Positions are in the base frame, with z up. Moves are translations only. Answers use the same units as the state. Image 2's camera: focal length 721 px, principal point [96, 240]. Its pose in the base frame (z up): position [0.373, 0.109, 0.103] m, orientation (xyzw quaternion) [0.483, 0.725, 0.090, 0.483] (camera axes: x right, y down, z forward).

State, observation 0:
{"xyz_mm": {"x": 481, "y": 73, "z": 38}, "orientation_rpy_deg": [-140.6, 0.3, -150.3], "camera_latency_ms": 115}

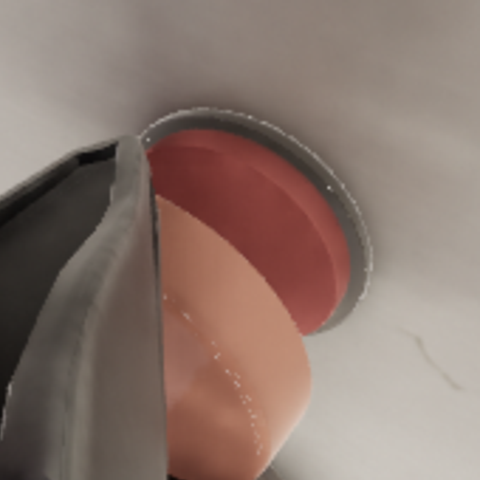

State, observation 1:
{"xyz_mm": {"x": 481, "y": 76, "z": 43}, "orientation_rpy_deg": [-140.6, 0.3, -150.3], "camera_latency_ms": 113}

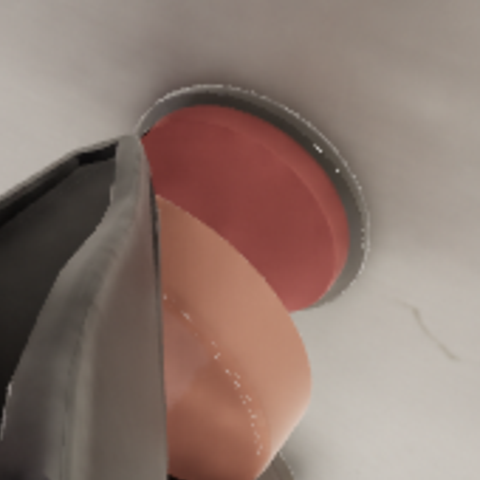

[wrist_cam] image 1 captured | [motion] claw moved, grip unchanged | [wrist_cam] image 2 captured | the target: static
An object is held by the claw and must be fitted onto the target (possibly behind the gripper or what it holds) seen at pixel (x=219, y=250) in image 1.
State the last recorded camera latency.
113 ms

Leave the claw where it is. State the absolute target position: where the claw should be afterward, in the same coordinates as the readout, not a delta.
{"x": 481, "y": 76, "z": 43}

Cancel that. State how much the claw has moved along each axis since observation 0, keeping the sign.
{"x": 0, "y": 3, "z": 5}
